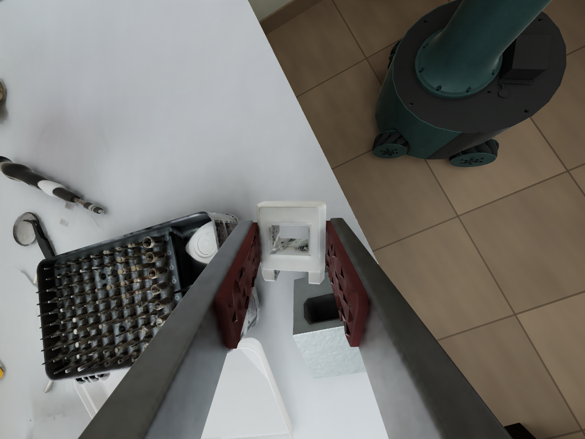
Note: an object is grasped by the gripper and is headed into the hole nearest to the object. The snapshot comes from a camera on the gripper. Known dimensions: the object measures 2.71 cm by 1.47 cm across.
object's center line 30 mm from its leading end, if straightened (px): (269, 217)
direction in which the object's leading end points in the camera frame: [0.03, 0.97, 0.25]
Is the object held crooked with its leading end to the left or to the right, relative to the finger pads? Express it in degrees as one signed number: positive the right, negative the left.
0
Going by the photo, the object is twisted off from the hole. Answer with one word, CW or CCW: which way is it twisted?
CW
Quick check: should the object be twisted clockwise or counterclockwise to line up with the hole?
counterclockwise
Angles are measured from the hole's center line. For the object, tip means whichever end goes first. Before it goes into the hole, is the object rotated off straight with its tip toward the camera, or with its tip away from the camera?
It's rotated with its tip toward the camera.
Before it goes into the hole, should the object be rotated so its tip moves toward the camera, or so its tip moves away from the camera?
It should be rotated so its tip moves away from the camera.
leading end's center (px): (293, 277)
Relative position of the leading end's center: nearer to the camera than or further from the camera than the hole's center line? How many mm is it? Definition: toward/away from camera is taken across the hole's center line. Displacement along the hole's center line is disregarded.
nearer, 10.6 mm
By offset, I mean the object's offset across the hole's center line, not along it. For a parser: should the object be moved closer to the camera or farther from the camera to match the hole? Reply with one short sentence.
It should be moved farther from the camera.
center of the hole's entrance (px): (329, 306)
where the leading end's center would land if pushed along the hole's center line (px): (314, 330)
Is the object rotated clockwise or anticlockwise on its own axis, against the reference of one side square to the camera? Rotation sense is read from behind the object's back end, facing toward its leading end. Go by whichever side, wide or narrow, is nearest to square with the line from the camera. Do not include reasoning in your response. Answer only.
clockwise
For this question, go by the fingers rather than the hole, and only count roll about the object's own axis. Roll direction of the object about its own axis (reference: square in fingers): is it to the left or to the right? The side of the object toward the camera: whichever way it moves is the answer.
left
